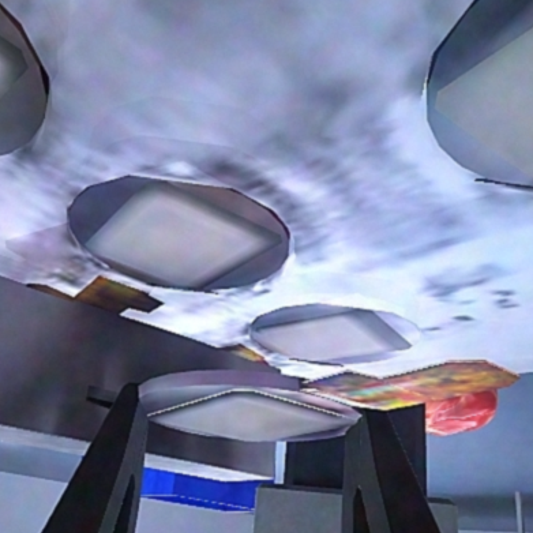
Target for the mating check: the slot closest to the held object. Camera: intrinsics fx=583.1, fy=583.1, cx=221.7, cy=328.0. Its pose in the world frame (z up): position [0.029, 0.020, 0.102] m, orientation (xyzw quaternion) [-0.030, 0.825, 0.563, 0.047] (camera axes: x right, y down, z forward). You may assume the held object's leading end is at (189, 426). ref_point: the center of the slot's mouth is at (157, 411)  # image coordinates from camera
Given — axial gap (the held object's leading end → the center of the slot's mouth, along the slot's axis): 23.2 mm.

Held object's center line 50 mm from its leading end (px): (367, 390)
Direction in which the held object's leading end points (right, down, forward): [-0.56, 0.24, 0.80]
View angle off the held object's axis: 31.3°
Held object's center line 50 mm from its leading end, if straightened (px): (374, 391)
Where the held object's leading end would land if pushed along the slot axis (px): (137, 436)
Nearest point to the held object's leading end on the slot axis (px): (210, 398)
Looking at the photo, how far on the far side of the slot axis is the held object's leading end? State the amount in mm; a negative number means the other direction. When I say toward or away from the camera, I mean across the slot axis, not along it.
-6.8
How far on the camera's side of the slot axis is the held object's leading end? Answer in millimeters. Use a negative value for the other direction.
6.8
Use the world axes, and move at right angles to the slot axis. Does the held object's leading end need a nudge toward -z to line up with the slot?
Yes
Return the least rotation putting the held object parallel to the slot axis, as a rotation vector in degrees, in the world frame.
[0, 0, -2]
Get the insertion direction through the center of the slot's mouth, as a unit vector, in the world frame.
[0.59, 0.81, 0.00]
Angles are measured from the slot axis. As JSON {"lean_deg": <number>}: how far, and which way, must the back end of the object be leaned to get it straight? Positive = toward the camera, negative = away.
{"lean_deg": -1.7}
